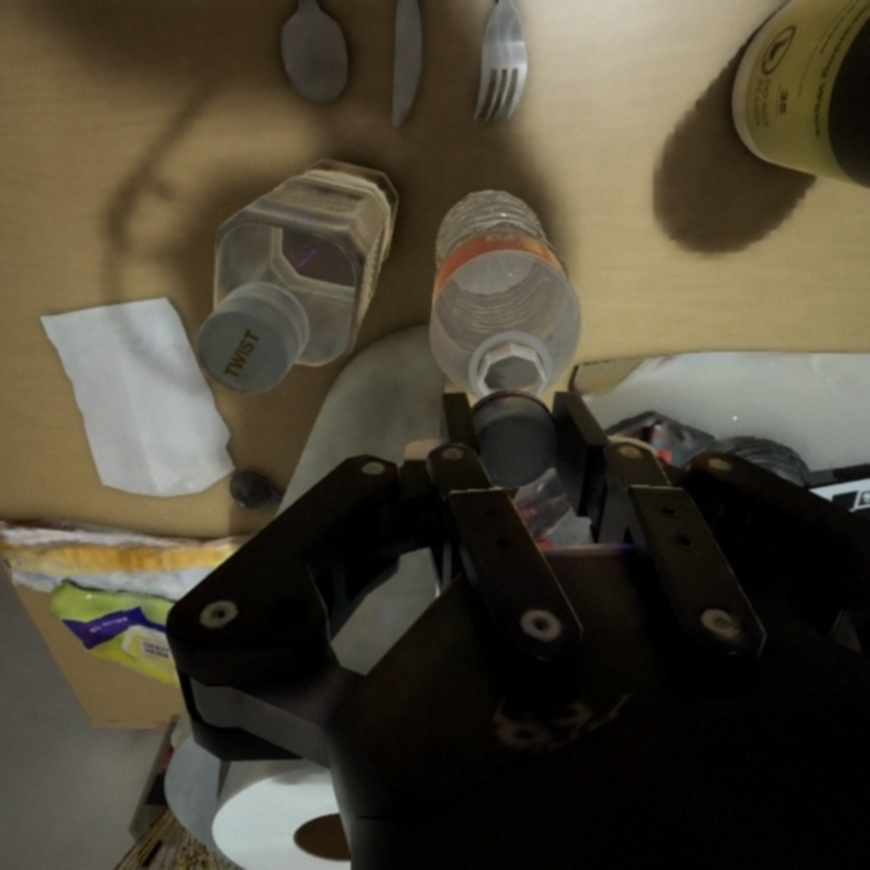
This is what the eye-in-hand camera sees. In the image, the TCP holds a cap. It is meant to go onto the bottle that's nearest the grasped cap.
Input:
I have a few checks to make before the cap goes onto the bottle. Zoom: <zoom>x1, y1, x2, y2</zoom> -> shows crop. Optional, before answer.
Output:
<zoom>410, 330, 600, 520</zoom>
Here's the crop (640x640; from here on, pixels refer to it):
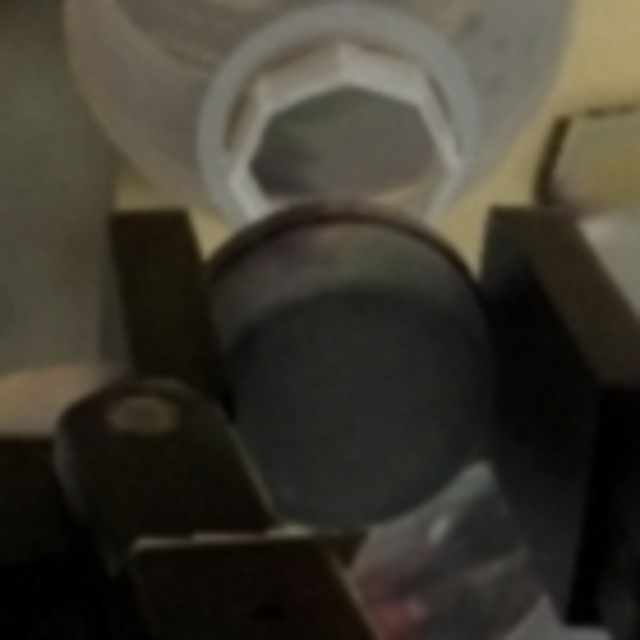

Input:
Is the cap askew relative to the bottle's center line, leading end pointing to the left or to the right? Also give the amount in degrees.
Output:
6 degrees left

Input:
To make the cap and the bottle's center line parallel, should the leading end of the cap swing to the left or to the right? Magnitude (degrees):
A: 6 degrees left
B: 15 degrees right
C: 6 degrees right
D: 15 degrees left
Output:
C

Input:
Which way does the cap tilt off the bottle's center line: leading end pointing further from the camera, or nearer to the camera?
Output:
further

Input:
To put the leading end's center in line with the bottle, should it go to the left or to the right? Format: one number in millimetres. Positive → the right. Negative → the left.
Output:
+4.4

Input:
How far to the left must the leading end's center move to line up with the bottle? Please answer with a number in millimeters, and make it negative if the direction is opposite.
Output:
-4.4
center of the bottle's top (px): [344, 175]
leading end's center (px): [327, 350]
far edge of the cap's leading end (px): [352, 485]
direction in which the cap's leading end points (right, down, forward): [-0.05, -0.46, 0.88]
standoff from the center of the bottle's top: 34.9 mm
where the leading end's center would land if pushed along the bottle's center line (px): [302, 175]
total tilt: 7 degrees
